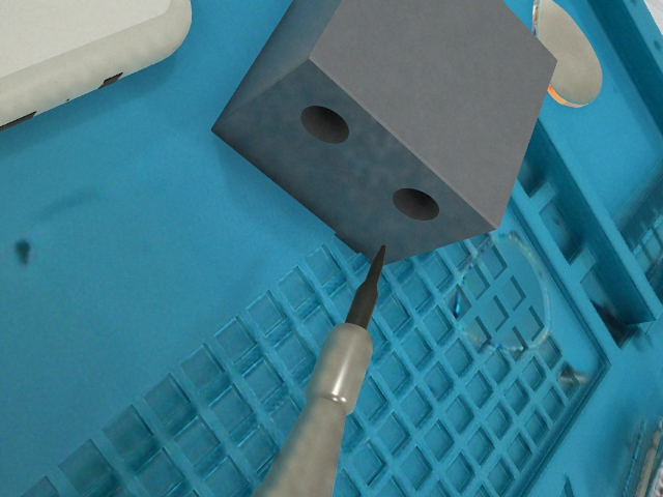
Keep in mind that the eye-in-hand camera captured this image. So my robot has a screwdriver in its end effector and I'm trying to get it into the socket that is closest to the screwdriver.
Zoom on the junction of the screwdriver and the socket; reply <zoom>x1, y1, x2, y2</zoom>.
<zoom>260, 150, 490, 380</zoom>
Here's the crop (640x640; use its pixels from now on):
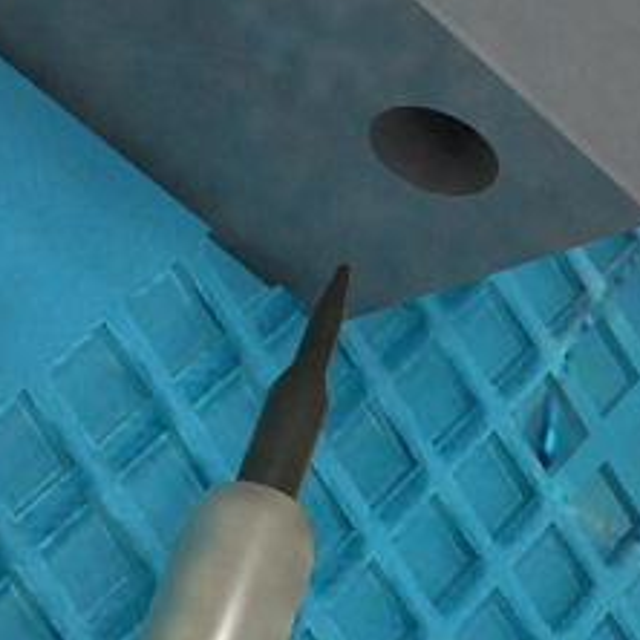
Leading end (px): (344, 267)
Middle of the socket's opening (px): (432, 151)
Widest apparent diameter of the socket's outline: 138 px
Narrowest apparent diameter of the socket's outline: 79 px
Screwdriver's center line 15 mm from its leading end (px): (273, 469)
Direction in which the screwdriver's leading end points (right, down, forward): [0.31, -0.76, 0.57]

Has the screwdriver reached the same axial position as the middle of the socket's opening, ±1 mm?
No
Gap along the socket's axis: 8.9 mm
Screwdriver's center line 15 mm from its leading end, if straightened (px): (254, 473)
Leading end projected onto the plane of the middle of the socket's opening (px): (393, 156)
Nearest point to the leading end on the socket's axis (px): (384, 264)

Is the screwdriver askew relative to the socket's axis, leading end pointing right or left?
Left

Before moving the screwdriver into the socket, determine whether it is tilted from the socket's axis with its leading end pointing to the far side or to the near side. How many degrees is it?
Far side, 5 degrees

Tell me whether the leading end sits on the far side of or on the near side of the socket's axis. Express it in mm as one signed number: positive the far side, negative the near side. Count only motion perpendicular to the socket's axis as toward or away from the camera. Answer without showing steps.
2.1
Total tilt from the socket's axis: 6 degrees
